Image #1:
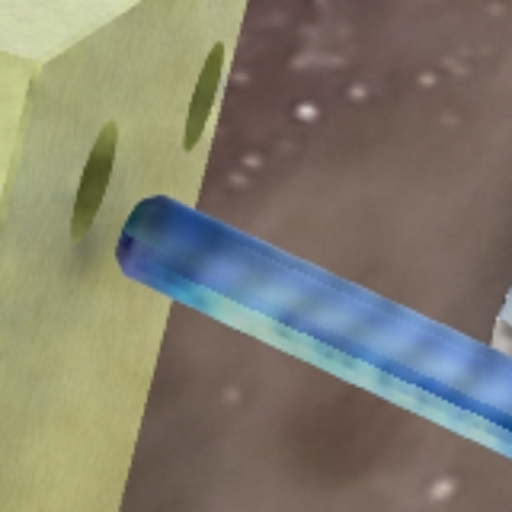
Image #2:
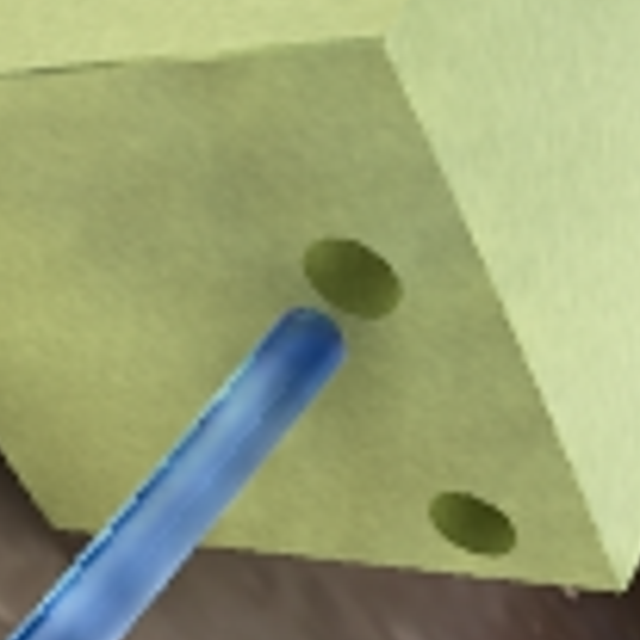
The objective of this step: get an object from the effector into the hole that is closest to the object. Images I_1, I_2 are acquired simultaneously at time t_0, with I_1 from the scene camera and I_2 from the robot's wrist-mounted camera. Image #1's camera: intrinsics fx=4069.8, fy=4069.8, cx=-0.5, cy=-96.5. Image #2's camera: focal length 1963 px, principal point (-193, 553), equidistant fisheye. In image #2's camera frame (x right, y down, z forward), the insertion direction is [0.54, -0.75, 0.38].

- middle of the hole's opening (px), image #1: (94, 181)
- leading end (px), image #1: (130, 228)
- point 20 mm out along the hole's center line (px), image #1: (313, 250)
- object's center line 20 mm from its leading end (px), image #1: (335, 325)
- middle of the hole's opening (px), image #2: (351, 278)
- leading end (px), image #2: (319, 329)
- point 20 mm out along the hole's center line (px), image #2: (270, 417)
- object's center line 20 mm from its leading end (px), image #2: (214, 458)
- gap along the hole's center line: 3.2 mm
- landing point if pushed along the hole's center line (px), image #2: (332, 308)
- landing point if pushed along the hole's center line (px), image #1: (96, 218)
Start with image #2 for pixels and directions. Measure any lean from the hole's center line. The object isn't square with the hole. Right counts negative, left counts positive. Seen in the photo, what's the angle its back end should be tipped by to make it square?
-7°
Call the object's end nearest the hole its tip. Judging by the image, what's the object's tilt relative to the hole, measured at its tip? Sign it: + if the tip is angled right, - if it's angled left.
7°
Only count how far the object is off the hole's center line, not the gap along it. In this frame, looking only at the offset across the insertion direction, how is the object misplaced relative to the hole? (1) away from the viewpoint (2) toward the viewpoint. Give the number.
1
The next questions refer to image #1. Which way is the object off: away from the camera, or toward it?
away
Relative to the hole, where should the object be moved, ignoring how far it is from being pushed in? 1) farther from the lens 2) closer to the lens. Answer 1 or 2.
2
